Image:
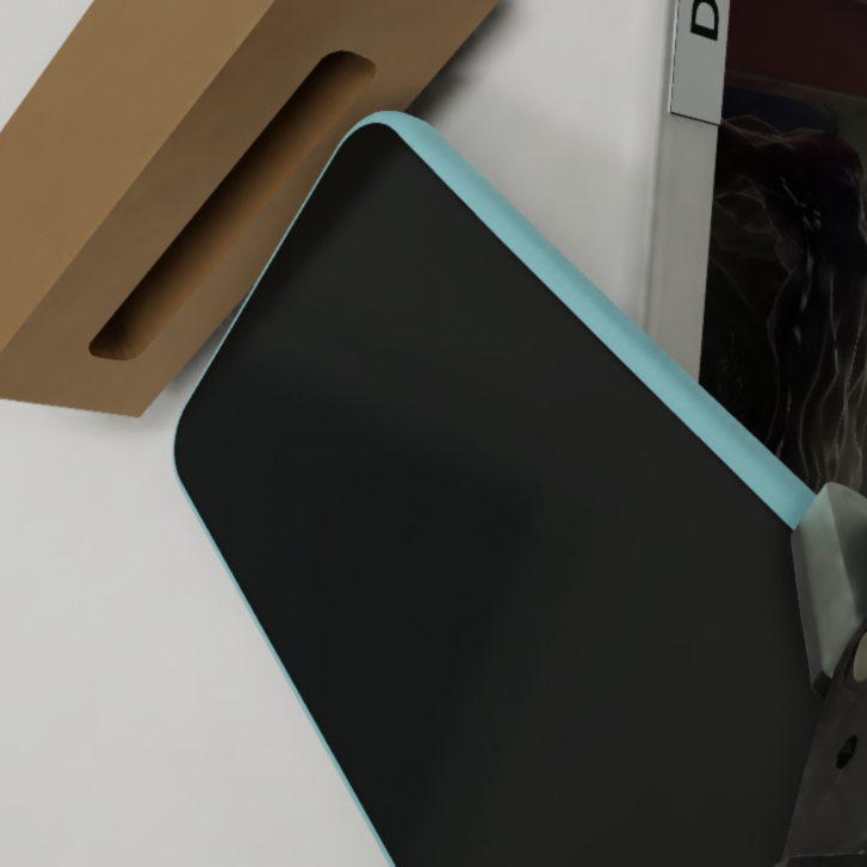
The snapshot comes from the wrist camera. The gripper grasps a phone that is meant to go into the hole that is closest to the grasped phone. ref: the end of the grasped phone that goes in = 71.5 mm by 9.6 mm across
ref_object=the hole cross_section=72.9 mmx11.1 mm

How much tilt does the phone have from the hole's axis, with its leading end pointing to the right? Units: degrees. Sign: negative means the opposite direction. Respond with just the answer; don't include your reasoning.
-7
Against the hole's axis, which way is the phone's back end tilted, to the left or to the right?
right
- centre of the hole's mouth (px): x=225, y=216
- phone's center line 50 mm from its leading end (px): x=422, y=473
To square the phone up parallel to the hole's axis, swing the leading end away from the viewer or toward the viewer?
toward
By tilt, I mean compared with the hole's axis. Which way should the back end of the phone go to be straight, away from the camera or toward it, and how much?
Away from the camera, 12 degrees.
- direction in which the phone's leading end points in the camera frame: [-0.49, -0.54, 0.69]
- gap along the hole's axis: 14.8 mm
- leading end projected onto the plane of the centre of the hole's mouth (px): x=245, y=215
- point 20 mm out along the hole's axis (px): x=267, y=305
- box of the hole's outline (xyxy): [95, 51, 368, 358]
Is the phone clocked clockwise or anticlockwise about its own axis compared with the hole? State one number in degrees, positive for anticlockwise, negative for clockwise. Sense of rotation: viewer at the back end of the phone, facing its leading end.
+1
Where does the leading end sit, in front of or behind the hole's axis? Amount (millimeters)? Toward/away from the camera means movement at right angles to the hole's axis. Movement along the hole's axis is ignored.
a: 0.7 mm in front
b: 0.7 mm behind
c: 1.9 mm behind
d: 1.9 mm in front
c
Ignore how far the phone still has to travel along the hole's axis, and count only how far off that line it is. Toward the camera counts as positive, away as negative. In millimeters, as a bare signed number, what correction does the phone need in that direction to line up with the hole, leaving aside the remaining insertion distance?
1.9
